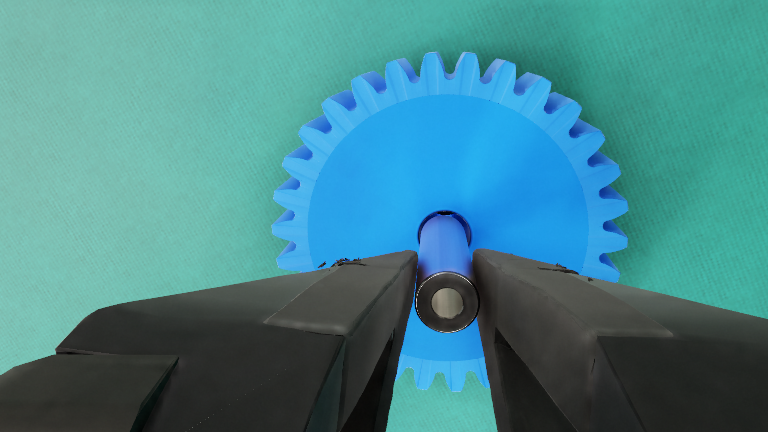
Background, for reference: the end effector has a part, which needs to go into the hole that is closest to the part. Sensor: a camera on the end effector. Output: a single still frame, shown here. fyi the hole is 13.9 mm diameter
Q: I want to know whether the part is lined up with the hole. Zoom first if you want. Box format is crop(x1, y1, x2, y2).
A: crop(390, 180, 530, 320)
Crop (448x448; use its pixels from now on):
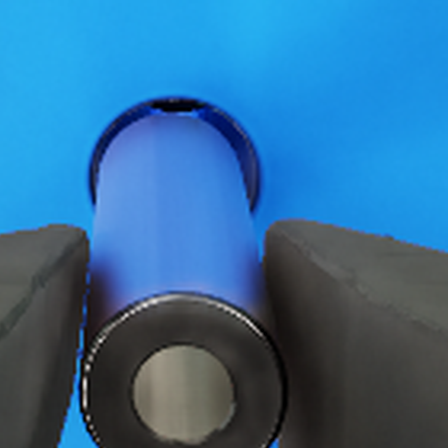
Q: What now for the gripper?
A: Swing the part's tail end 4.6 degrees farther from the camera, pivoting on its leading end. Then guide it straight in.
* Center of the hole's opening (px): (174, 180)
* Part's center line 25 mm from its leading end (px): (174, 261)
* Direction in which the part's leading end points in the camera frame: [0.08, -0.19, 0.98]
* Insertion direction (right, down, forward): [0.11, -0.27, 0.96]
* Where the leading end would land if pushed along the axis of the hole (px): (169, 175)
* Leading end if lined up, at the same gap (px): (174, 186)
